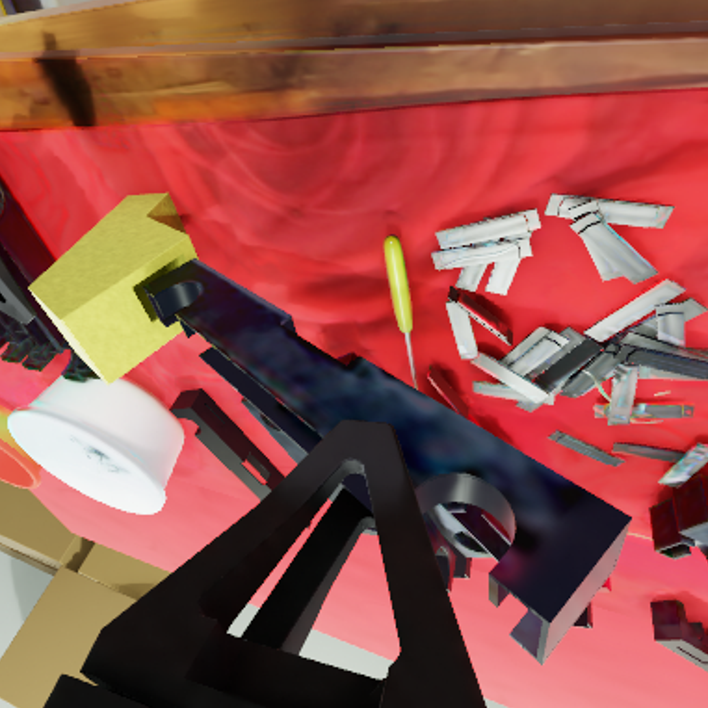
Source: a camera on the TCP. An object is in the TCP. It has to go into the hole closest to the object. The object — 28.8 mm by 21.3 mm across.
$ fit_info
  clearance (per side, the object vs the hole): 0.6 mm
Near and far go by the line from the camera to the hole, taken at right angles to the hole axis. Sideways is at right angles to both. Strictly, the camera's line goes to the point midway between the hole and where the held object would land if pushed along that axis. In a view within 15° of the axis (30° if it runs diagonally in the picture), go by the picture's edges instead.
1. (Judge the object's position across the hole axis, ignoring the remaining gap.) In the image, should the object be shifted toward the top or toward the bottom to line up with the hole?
Toward the bottom
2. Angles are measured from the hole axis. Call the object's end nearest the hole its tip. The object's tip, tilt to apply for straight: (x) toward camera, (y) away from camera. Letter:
x
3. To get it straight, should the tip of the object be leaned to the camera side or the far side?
Lean it 4° to the camera side.
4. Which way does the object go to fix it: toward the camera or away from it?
Toward the camera, 3 mm.
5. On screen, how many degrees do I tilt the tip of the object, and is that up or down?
3°, down
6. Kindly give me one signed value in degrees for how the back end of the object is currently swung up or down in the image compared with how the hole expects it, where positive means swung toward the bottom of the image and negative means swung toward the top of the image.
+3°
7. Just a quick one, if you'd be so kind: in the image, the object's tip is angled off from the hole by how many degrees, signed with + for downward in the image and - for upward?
-3°
